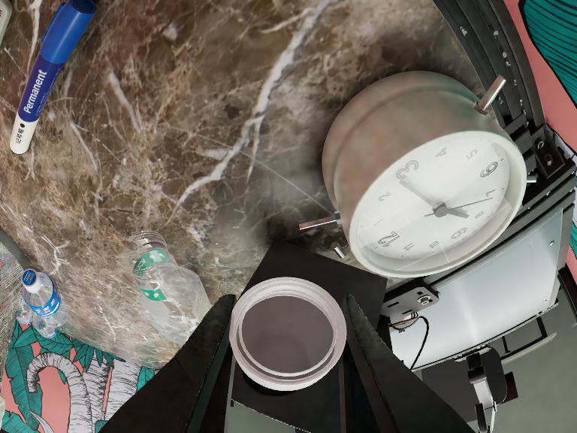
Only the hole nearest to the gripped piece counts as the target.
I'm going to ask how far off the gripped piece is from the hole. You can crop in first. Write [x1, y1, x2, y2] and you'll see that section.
[190, 263, 360, 433]
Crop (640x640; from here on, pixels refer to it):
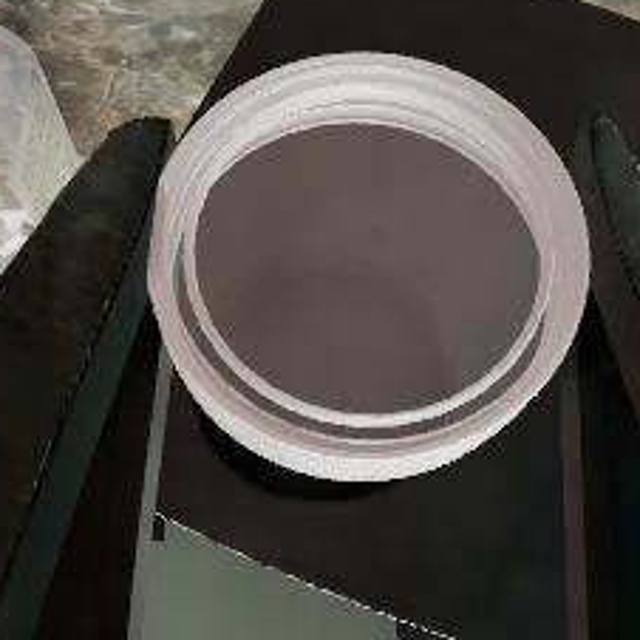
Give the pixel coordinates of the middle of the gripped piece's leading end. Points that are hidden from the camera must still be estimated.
[360, 288]
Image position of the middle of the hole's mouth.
[321, 373]
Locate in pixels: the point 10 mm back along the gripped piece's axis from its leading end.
[367, 258]
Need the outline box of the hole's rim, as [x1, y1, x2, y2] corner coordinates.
[186, 252, 455, 501]
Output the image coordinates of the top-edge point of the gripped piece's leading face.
[361, 114]
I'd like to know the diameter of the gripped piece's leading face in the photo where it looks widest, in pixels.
396 px
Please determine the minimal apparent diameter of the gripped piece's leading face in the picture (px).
363 px
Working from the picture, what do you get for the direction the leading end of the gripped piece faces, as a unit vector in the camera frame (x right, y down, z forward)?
[-0.07, 0.69, 0.72]
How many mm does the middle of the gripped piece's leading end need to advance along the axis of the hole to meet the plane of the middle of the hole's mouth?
Can't tell exactly from nearly end-on: about 59 to 76 mm. A side view would help.
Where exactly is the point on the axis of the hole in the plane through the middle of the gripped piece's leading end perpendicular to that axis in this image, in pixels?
[328, 249]
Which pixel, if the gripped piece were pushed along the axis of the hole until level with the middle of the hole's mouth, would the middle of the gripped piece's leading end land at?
[341, 399]
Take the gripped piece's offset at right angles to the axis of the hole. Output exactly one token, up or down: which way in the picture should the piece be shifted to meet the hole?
up
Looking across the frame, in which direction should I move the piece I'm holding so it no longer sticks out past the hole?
To the left.
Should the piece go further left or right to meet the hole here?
left
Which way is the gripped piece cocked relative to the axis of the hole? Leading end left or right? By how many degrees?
Left, 1 degree
